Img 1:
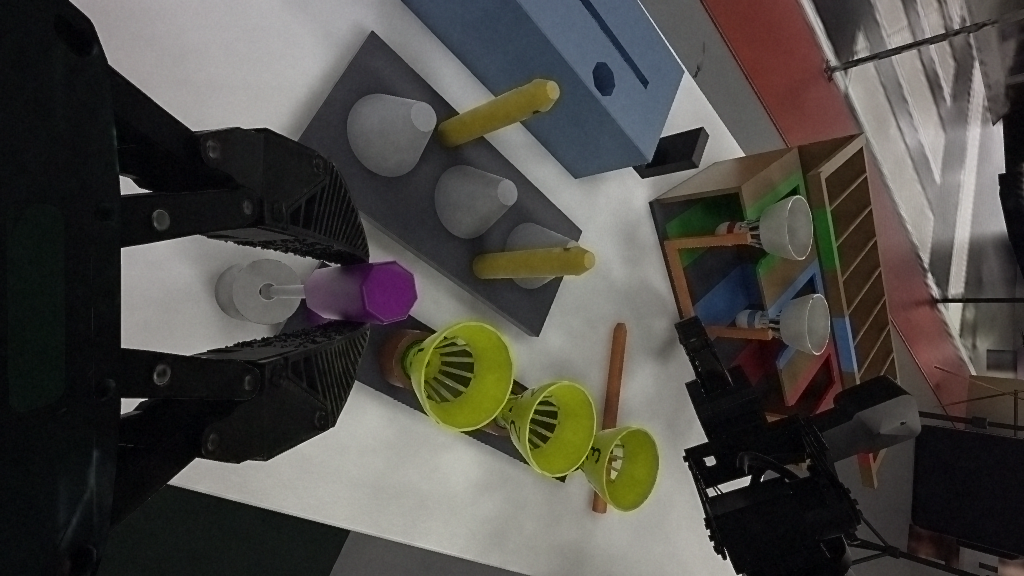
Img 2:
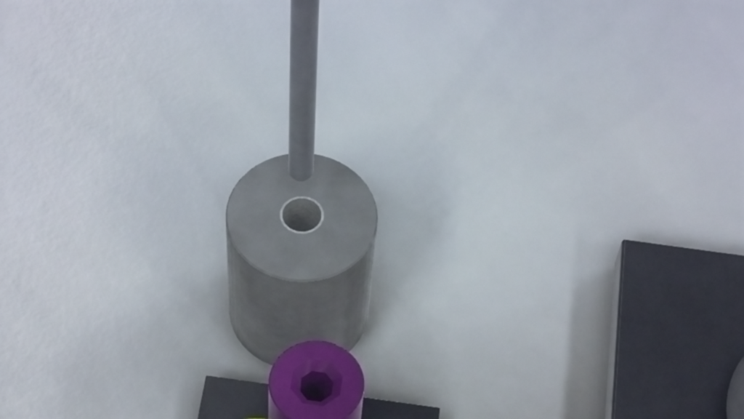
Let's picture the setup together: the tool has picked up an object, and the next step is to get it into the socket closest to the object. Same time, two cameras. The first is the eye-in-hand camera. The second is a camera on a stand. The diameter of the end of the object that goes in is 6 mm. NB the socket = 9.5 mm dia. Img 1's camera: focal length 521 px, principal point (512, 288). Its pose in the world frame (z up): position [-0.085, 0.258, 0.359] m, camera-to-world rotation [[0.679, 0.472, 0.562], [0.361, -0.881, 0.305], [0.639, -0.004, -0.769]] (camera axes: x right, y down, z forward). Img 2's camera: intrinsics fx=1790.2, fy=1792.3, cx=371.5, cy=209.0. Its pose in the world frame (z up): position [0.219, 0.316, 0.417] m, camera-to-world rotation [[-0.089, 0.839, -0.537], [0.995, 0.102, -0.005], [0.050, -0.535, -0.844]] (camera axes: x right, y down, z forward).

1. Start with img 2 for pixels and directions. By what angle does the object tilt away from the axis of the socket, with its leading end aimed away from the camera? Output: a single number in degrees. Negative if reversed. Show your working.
If it were straight, the object would be seen about 33° from end-on
It's seen about 34° from end-on
Its back end leans 34 - 33 = 1° away from the camera, so its leading end points towards the camera
So: -1
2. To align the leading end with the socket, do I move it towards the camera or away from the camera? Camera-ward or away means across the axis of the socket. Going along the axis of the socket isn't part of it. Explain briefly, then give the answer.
Img 2: leading end at (300, 173), socket at (301, 214)
Img 1: leading end at (273, 291), socket at (268, 291)
Let g be the gap along the axis, d the offset away from img 2's camera, and s the offset to the right in img 2
s ≈ -0.6 mm
In img 2 it looks 9.7 mm out along the axis: 0.53 g + 0.85 d = 9.7
In img 1 it looks 2.5 mm out along the axis: 0.25 g - 0.89 d + 0.37 s = 2.5
Solving: g = 16.0 mm, d = 1.4 mm
So: Towards
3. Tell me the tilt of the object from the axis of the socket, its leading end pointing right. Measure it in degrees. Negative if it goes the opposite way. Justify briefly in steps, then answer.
Leading end at (300, 173)
50 mm back along its center line: (303, 42)
If it were straight, that would be at (304, 44)
The difference has a component of 0.8 px left
At about 4.69 px/mm, that's 0.8 / 4.69 = 0.2 mm
Its back end leans asin(0.2 / 50) = 0° that way
So: 0
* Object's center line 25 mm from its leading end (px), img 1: (287, 291)
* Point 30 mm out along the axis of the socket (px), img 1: (284, 291)
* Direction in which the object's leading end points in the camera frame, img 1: [-0.63, 0.00, 0.78]
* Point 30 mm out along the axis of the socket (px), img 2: (304, 145)
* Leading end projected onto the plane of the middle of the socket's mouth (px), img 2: (299, 209)
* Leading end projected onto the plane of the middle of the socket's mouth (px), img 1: (265, 291)
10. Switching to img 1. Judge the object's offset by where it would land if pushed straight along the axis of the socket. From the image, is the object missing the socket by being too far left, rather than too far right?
Yes
